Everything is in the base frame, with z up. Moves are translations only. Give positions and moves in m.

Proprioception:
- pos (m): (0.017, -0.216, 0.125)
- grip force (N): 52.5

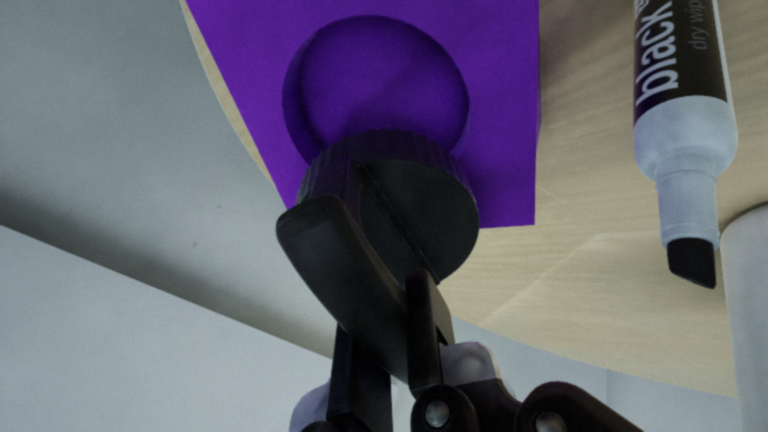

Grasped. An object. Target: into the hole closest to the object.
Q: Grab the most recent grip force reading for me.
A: 52.5 N
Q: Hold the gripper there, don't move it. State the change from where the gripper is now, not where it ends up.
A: (0.000, 0.000, 0.000)
